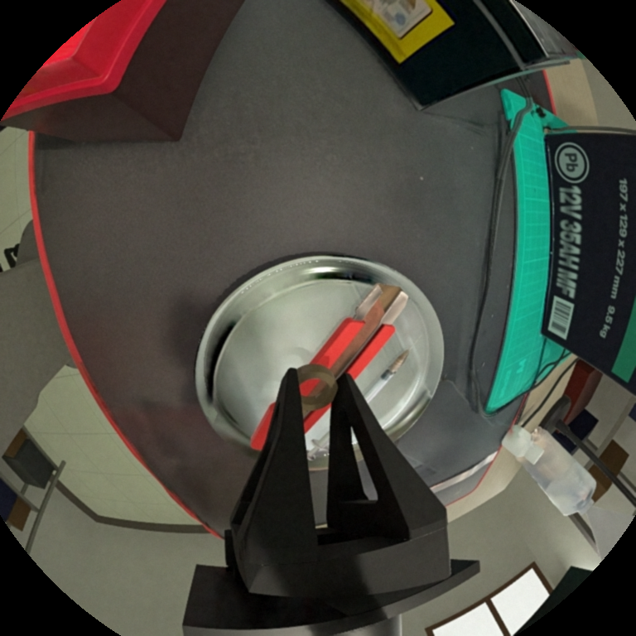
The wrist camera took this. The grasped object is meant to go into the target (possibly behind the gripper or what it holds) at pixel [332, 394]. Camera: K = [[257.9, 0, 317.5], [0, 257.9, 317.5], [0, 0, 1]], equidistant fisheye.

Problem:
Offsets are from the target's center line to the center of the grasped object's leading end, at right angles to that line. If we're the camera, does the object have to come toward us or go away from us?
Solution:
away from us

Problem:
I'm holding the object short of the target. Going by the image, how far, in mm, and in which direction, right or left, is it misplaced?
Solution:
8.8 mm, left

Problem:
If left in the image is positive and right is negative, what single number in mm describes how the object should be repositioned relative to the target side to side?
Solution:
-8.8 mm
